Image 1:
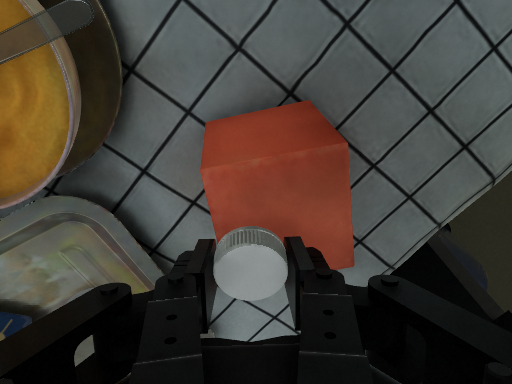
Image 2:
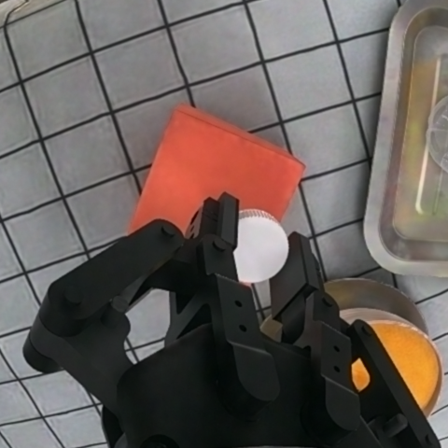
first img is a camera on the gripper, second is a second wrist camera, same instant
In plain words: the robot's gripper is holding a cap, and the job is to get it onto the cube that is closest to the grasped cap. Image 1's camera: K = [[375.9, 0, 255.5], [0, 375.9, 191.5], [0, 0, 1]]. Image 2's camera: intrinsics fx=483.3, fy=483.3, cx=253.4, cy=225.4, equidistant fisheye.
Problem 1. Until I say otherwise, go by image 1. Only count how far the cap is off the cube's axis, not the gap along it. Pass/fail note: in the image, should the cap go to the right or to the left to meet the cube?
To the right
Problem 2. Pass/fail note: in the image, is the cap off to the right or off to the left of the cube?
Off to the left
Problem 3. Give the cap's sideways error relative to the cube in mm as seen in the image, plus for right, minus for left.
-17.6 mm
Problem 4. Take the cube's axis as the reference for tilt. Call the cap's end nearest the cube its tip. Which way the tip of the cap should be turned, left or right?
It should be turned to the left.
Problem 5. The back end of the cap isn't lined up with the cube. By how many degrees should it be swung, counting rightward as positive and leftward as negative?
+3°
